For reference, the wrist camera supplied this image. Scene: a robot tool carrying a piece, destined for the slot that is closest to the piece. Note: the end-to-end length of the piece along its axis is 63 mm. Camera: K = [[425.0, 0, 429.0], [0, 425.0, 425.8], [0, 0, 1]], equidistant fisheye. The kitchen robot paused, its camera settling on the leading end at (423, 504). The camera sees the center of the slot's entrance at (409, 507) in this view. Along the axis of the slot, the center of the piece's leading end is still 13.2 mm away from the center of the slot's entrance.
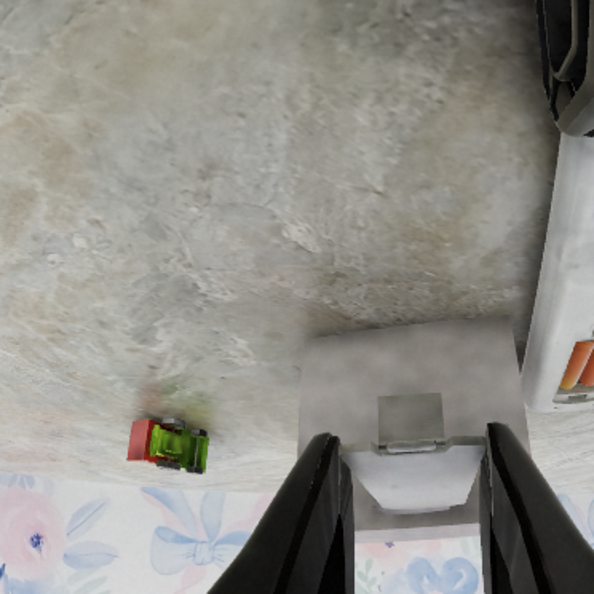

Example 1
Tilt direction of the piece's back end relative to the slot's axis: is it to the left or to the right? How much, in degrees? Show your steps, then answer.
Leading end at (423, 504)
50 mm back along its center line: (415, 461)
If it were straight, that would be at (389, 466)
The difference has a component of 25.7 px to the right
At about 5.26 px/mm, that's 25.7 / 5.26 = 4.9 mm
Its back end leans asin(4.9 / 50) = 6° that way, so its leading end points to the left
Final answer: 6° right
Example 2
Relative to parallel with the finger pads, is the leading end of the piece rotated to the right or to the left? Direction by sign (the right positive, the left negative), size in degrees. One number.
0
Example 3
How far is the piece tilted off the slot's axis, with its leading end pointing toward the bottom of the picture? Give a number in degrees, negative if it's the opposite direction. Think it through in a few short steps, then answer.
Leading end at (423, 504)
50 mm back along its center line: (415, 461)
If it were straight, that would be at (389, 466)
The difference has a component of 5.4 px toward the top of the picture
At about 5.2 px/mm, that's 5.4 / 5.2 = 1.0 mm
Its back end leans asin(1.0 / 50) = 1° that way, so its leading end points toward the bottom of the picture
Final answer: 1
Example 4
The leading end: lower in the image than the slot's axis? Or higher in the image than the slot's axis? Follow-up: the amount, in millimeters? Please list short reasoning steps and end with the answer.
Leading end at (423, 504), slot at (409, 507)
Gap along the axis ≈ 13.2 mm
Pushed straight in, it lands at (429, 509)
Its miss has a component of 2.6 px toward the bottom of the picture
Scale that way ≈ 2.97 px/mm
Offset = 2.6 / 2.97 = 0.9 mm
Final answer: 0.9 mm lower
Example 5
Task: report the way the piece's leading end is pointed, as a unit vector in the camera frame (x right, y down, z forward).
[0.02, 0.34, 0.94]
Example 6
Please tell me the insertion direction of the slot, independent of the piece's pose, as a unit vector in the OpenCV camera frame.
[0.12, 0.32, 0.94]
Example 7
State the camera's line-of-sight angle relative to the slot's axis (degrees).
12
